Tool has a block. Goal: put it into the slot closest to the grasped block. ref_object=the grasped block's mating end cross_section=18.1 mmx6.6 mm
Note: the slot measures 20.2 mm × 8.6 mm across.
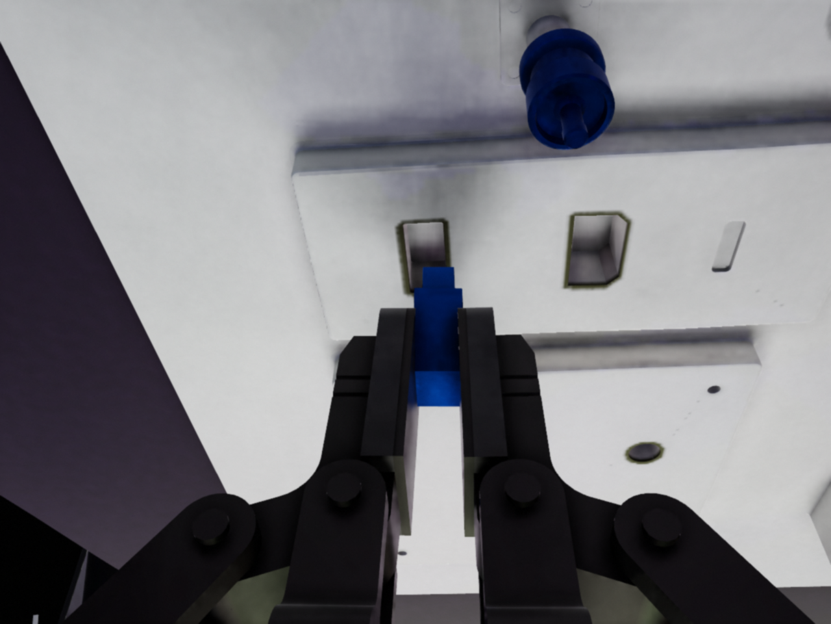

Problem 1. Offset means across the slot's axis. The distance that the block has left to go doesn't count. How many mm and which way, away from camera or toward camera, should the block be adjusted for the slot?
2.9 mm toward the camera.
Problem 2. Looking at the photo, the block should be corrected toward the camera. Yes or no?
Yes
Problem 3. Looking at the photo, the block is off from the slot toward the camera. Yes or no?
No
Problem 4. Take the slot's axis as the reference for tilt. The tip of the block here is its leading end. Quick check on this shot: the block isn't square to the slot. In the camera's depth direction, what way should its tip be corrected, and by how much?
Toward the camera, 6°
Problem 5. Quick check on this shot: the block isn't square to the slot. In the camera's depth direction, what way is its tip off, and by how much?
Away from the camera, 6°
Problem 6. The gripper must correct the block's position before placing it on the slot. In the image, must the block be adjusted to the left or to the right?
To the left
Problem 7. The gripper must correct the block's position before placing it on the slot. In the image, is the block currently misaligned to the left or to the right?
To the right
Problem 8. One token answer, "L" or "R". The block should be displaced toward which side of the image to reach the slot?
L
